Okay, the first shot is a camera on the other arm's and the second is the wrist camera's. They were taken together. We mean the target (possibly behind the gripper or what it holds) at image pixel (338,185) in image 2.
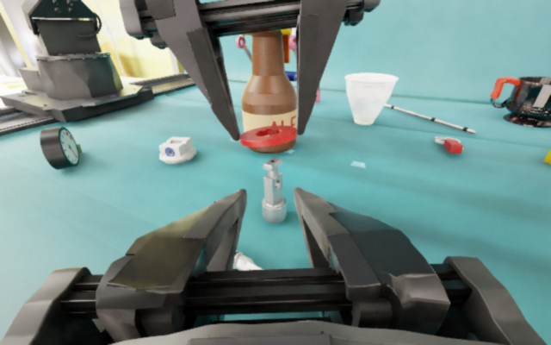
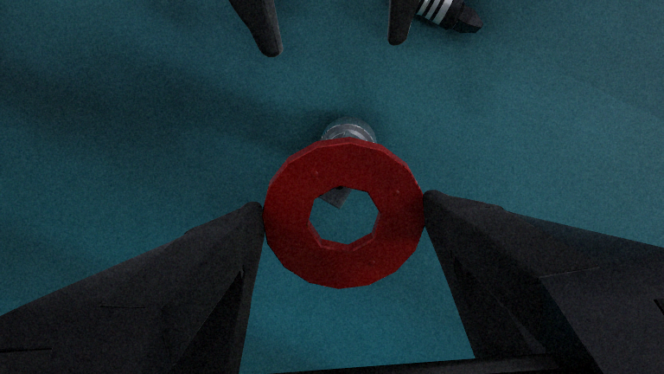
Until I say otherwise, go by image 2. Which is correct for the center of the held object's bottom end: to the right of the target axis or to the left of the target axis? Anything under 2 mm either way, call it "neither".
right
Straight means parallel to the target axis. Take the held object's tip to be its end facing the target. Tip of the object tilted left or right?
Left
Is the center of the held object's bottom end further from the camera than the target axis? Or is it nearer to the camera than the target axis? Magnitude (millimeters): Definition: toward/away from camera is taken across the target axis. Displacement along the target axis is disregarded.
1.4 mm further
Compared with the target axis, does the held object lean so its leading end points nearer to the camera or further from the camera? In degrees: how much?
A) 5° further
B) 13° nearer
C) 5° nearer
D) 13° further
C
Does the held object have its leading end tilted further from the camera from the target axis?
no
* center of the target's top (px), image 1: (272, 161)
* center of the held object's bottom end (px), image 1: (268, 138)
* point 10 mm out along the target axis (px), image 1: (272, 149)
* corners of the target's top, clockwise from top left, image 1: (263, 163), (273, 156), (281, 159), (271, 166)
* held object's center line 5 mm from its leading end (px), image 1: (267, 132)
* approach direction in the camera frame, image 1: [0.02, 0.86, 0.50]
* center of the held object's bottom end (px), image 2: (343, 212)
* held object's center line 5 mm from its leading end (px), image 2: (344, 220)
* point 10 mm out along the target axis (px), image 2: (336, 195)
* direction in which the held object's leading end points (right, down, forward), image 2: [-0.02, -0.41, 0.91]
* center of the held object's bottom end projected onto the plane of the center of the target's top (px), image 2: (347, 191)
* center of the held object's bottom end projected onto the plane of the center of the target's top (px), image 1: (269, 160)
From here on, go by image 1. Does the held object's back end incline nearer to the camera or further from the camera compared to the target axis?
further
